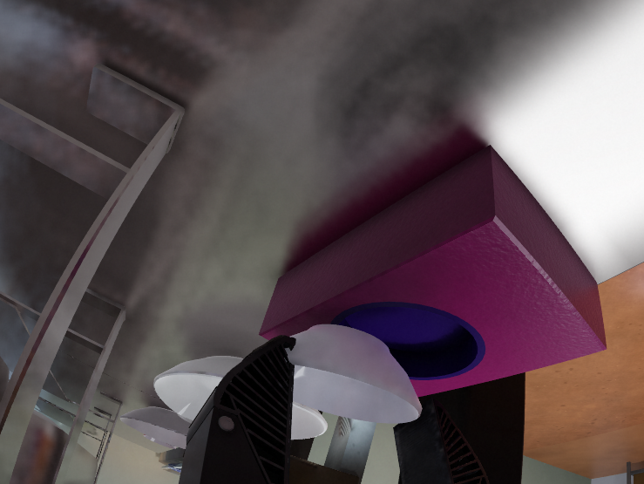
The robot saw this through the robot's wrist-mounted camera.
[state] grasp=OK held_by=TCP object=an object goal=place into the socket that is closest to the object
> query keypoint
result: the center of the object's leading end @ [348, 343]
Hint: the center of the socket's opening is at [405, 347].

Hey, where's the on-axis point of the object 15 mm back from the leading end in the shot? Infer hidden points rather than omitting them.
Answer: [338, 377]

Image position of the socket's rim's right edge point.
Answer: [474, 358]

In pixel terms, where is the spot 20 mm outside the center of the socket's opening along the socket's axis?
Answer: [399, 388]

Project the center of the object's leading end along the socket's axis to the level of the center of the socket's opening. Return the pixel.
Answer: [351, 329]

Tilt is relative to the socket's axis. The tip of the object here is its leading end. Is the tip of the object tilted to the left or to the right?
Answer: The tip is tilted to the right.

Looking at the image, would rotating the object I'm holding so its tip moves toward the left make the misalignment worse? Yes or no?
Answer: No

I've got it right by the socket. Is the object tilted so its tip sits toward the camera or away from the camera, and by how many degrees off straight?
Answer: Tip toward the camera, 6°

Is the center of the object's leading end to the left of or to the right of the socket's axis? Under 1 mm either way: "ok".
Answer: left

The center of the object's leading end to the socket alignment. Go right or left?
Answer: right

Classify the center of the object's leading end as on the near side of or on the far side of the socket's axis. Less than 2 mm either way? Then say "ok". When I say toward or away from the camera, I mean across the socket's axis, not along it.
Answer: near side

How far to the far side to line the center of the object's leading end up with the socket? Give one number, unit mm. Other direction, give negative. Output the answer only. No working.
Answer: +7.2
